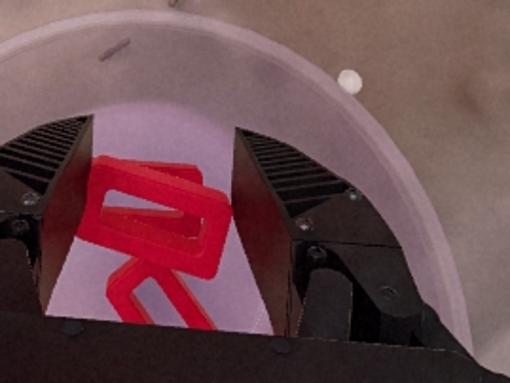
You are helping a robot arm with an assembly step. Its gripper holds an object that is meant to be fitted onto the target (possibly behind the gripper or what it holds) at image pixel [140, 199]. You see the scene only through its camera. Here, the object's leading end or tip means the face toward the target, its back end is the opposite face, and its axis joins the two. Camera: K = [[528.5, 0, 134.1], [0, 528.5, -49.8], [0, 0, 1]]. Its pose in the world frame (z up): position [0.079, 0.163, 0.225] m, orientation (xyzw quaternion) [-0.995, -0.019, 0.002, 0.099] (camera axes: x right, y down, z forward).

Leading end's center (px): (153, 207)
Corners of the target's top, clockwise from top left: (81, 160), (204, 169), (201, 240), (75, 231)
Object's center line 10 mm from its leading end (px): (153, 220)
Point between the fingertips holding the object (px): (161, 157)
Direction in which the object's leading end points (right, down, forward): [0.04, 0.07, 1.00]
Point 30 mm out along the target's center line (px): (141, 225)
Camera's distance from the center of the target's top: 21.7 cm
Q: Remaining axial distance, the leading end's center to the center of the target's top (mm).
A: Hard to tell when looking along the axis: roughly 15 to 37 mm. A look from the side would settle it.
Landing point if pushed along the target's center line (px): (151, 190)
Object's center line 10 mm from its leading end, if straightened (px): (154, 216)
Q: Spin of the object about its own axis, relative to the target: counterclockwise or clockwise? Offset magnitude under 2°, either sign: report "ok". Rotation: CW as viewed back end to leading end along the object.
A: Clockwise
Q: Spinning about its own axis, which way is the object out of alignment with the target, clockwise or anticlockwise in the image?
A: It's out clockwise.
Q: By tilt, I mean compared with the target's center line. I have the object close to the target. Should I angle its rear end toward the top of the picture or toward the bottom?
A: Top
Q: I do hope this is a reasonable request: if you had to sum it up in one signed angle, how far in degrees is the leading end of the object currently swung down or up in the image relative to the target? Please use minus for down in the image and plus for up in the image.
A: +7°
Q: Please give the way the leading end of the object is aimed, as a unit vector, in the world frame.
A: [0.04, 0.13, -0.99]
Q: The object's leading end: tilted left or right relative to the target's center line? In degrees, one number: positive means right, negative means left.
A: 2
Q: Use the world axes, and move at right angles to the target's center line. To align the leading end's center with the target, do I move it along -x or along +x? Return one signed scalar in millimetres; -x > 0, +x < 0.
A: 3.9
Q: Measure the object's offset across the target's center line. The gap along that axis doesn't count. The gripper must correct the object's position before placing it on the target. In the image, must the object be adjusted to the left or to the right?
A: To the left
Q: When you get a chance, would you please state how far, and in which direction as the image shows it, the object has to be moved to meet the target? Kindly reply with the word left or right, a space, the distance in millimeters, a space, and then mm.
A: left 4.0 mm
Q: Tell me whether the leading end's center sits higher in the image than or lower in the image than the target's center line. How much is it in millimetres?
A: 3.2 mm higher
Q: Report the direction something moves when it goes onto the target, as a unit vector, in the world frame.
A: [0.00, 0.00, -1.00]
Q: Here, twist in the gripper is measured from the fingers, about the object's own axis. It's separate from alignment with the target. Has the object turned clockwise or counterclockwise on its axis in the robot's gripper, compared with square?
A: Clockwise
